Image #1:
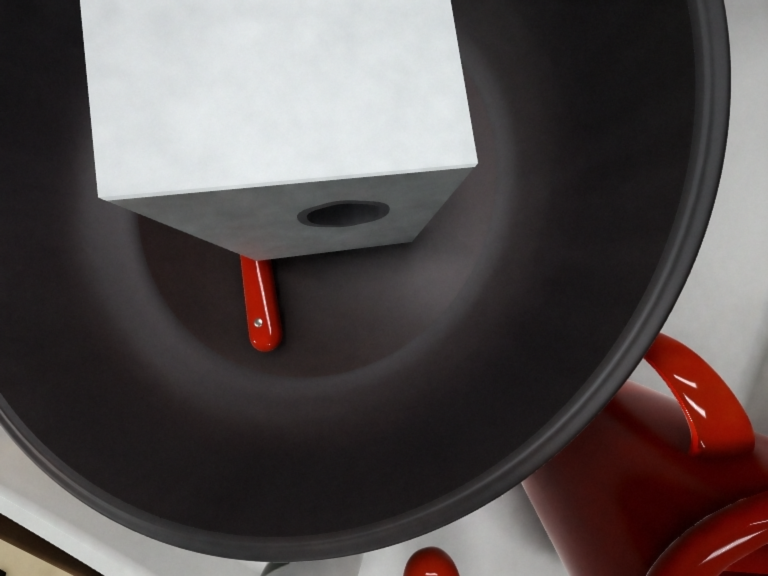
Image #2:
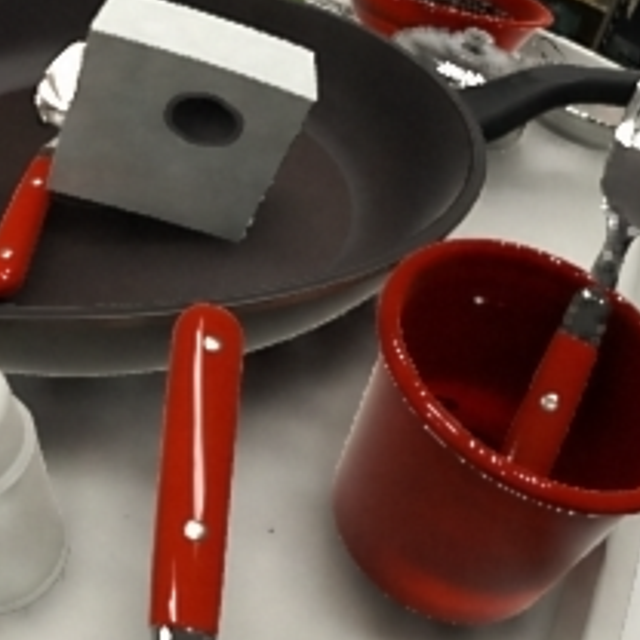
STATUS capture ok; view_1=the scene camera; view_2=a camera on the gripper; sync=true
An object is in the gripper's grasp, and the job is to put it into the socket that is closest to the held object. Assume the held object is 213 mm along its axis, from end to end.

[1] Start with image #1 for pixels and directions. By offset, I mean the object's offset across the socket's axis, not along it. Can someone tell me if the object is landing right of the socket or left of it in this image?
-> It's landing right of it.
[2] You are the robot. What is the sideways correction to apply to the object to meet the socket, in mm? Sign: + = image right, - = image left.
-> -10.2 mm
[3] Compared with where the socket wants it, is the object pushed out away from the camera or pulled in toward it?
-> Pulled in
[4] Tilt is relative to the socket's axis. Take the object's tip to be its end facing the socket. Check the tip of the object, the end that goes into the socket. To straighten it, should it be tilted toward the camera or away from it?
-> Away from it
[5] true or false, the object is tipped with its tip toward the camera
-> true
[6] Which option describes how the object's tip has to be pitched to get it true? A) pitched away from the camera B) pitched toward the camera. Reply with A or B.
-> A
